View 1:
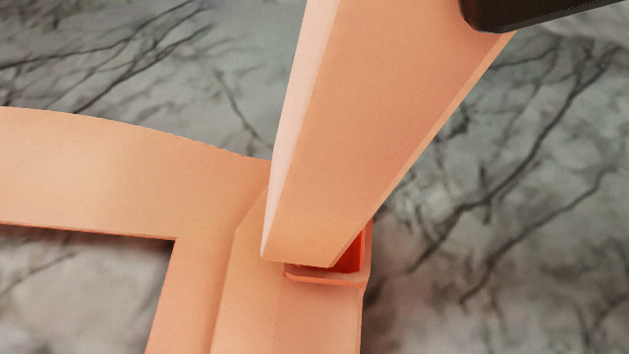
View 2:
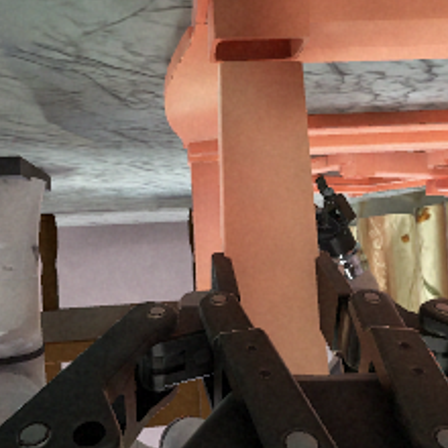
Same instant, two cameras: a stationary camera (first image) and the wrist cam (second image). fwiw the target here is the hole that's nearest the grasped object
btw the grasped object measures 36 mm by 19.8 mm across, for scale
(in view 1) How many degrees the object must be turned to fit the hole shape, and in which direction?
3° clockwise

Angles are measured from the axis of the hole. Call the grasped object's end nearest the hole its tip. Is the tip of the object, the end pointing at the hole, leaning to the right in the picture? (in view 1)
No

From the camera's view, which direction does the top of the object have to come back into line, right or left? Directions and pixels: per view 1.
Left

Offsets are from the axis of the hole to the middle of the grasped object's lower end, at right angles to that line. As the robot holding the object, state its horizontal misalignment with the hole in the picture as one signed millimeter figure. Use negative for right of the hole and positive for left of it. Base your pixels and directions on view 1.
+8.4 mm

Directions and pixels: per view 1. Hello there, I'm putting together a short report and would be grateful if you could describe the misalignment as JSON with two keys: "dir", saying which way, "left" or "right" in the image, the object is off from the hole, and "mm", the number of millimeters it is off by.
{"dir": "left", "mm": 8.4}
